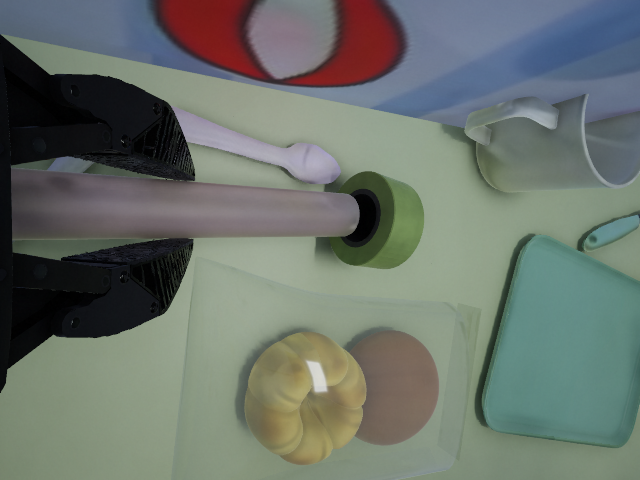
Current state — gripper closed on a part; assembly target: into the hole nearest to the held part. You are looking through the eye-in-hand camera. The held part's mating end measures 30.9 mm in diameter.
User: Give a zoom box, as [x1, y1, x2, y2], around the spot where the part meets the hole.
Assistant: [220, 120, 430, 330]
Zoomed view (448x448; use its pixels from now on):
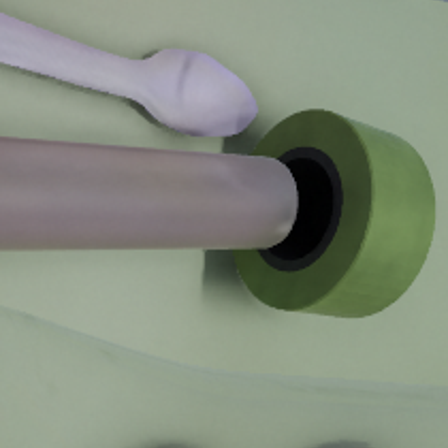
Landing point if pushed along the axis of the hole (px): (288, 207)
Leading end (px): (270, 203)
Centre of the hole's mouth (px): (293, 209)
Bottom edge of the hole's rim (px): (281, 260)

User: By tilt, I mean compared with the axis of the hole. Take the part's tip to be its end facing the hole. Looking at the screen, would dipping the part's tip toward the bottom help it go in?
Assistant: Yes

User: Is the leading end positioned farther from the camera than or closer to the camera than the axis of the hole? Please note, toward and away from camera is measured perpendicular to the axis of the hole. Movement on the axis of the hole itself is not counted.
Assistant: Farther
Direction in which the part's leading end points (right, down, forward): [0.81, -0.01, 0.59]
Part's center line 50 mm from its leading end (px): (140, 198)
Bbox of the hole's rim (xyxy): [258, 158, 333, 260]
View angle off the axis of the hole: 47.5°
